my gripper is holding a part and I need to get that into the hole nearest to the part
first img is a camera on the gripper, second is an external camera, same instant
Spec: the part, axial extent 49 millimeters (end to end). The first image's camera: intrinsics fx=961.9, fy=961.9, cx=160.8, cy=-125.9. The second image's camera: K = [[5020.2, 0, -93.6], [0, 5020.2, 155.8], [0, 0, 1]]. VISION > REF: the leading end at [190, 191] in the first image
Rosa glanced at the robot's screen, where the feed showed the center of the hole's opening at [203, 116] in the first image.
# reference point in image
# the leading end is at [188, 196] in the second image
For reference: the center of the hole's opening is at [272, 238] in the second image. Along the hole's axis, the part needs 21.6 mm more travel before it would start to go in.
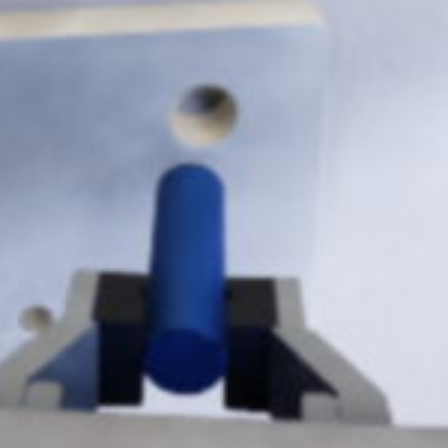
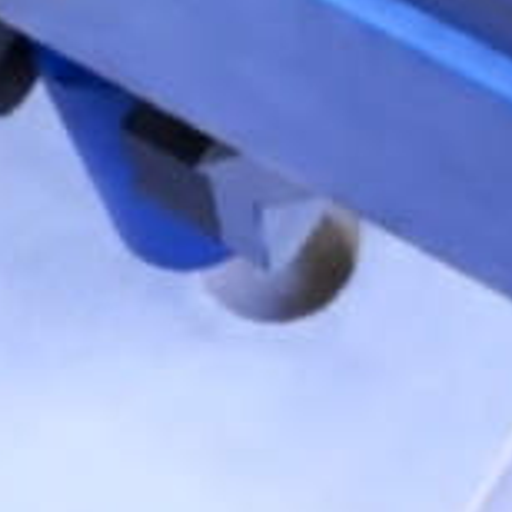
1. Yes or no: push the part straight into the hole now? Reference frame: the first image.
No. Tilt the part's rear end 10° to the right, pivoting on its leading end. Shift the part 7.4 mm to the right and 4.1 mm toward the viewer. Then push it straight in.
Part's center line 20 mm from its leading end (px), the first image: [188, 252]
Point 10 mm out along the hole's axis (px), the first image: [209, 139]
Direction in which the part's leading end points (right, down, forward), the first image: [0.05, -0.33, 0.94]
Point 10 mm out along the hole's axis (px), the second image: [274, 213]
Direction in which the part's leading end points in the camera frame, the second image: [0.20, 0.34, 0.92]
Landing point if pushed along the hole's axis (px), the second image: [188, 252]
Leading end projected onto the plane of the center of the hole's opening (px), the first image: [178, 137]

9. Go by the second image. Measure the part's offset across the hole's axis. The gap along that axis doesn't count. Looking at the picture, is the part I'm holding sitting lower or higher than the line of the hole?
lower

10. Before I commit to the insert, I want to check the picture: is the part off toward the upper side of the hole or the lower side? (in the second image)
It's off toward the lower side in the picture.

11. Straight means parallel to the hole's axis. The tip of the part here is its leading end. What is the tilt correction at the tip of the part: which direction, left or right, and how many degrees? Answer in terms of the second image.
Left, 9°
